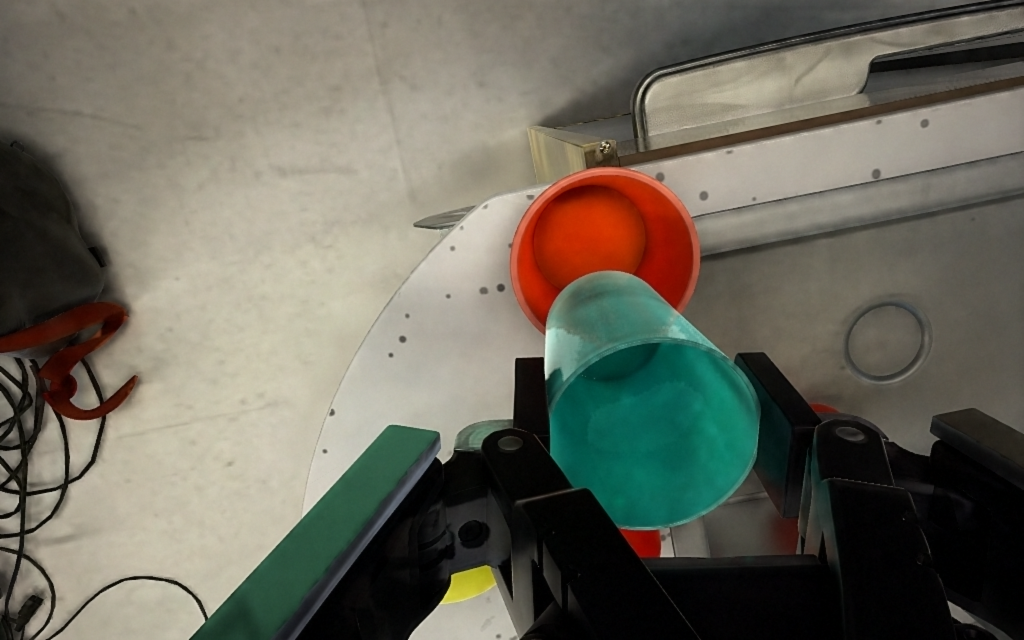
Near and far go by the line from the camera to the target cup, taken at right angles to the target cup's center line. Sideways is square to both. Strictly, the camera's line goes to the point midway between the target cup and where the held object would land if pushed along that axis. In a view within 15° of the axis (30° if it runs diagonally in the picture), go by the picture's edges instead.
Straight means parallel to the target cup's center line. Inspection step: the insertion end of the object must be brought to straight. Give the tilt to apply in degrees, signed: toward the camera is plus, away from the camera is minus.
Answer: -4.3°
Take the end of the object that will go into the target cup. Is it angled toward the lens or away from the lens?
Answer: Toward the lens
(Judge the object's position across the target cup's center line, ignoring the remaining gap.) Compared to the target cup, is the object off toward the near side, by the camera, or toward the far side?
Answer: Toward the far side, 15.9 mm.
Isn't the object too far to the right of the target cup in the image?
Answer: No
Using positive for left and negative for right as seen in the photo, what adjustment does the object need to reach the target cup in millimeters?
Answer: -9.5 mm
